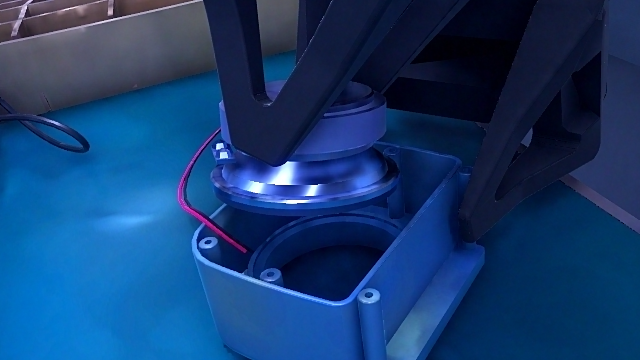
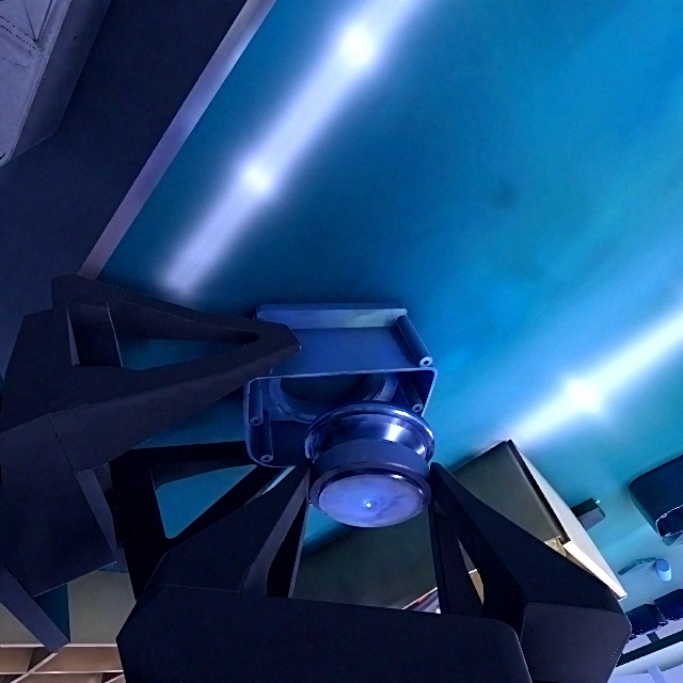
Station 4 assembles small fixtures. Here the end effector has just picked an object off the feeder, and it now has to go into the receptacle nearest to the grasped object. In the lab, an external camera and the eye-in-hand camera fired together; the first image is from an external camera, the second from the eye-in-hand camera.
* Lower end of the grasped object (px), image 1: (305, 181)
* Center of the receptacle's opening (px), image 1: (324, 201)
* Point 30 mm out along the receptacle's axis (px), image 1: (312, 112)
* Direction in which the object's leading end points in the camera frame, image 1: [0.02, 0.95, 0.32]
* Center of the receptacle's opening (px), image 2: (339, 422)
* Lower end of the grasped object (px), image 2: (368, 442)
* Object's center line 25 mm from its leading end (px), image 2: (370, 500)
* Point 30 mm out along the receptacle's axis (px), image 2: (355, 484)
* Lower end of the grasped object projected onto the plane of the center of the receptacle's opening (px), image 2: (360, 418)
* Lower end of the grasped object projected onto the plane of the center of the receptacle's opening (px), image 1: (311, 219)
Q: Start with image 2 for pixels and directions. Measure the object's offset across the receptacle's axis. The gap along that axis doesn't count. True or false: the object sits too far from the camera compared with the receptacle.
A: True
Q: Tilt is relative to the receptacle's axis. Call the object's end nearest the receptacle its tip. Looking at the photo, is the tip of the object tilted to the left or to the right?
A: To the right.
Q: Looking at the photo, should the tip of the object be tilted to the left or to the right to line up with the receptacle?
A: To the left.
